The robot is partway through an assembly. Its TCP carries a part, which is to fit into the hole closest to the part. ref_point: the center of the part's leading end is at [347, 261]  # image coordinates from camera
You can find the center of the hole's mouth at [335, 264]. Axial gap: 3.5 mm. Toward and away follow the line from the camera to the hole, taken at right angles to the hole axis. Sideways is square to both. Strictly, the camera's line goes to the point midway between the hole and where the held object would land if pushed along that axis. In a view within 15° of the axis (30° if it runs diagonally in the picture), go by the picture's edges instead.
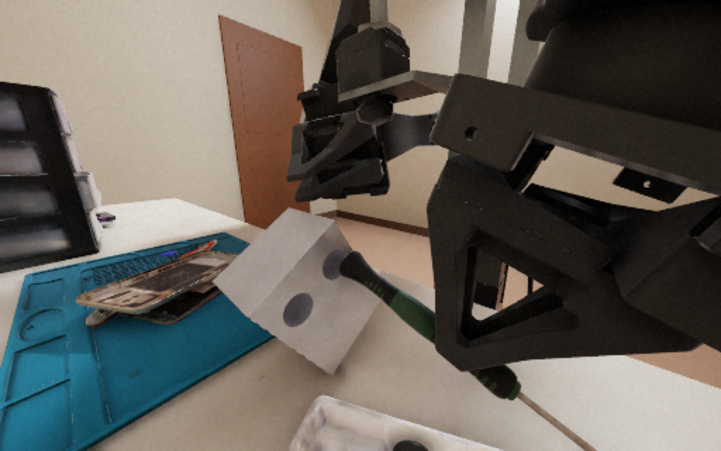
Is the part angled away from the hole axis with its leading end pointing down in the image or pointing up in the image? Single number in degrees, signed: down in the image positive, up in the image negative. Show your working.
Leading end at [347, 261]
50 mm back along its center line: [415, 314]
If it were straight, that would be at [418, 291]
The difference has a component of 23.0 px down in the image
At about 2.03 px/mm, that's 23.0 / 2.03 = 11.3 mm
Its tail end leans asin(11.3 / 50) = 13° that way, so its leading end points up in the image
Answer: -13

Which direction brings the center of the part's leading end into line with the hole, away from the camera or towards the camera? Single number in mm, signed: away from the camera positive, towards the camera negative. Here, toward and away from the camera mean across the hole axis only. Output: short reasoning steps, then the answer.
Leading end at [347, 261], hole at [335, 264]
Gap along the axis ≈ 3.5 mm
Pushed straight in, it lands at [343, 259]
Its miss has a component of 5.9 px away from the camera
Scale that way ≈ 1.1 px/mm
Offset = 5.9 / 1.1 = 5.4 mm
Answer: -5.4

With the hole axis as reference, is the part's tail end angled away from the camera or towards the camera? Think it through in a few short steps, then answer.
If it were straight, the part would be seen about 49° from end-on
It's seen about 63° from end-on
Its tail end leans 63 - 49 = 14° away from the camera, so its leading end points towards the camera
Answer: away

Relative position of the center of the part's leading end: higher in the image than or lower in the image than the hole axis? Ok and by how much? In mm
higher, 4.8 mm

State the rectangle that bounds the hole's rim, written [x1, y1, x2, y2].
[322, 249, 346, 280]

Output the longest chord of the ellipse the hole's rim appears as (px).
32 px

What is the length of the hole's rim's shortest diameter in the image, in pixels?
22 px

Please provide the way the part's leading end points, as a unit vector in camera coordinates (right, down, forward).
[-0.73, -0.48, 0.48]

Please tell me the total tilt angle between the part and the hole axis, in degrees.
19 degrees
